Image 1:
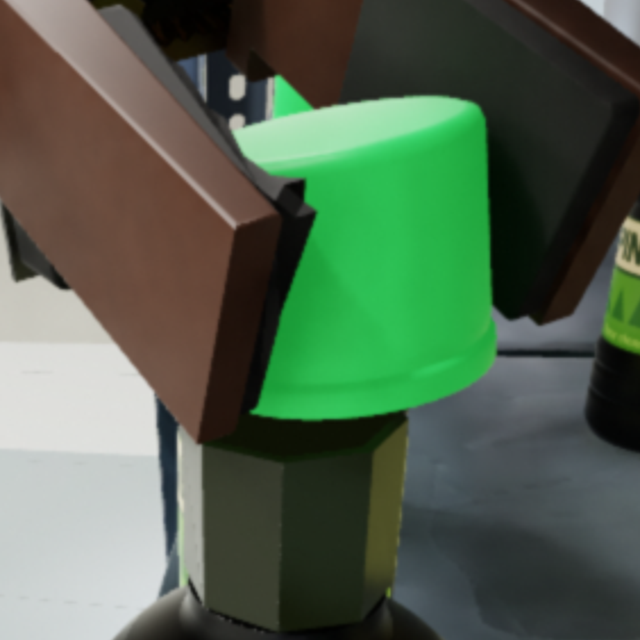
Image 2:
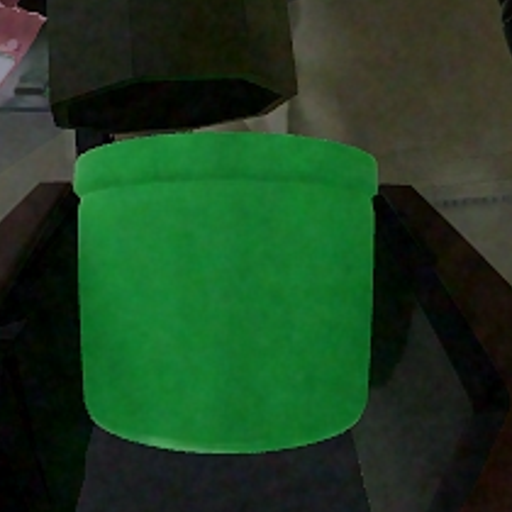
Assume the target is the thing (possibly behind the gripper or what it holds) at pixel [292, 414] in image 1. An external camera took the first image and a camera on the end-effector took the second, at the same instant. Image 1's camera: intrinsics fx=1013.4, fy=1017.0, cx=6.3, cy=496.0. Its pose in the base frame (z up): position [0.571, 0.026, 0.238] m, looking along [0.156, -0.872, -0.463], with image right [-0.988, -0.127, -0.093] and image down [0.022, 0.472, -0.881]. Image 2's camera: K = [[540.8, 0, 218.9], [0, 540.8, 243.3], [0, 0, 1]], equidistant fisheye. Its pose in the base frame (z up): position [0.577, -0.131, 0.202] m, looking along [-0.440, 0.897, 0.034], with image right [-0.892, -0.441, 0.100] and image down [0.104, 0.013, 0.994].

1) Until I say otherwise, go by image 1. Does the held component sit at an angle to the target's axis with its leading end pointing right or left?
Right
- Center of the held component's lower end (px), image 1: (343, 363)
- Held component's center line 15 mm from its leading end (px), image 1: (334, 228)
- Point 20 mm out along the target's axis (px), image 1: (299, 238)
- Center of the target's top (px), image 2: (171, 110)
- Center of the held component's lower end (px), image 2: (225, 166)
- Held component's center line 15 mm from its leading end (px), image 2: (225, 314)
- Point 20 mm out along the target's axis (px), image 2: (191, 312)
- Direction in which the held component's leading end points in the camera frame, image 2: [0.00, -1.00, 0.03]
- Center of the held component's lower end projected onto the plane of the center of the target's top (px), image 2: (220, 110)
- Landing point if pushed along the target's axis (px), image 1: (340, 412)
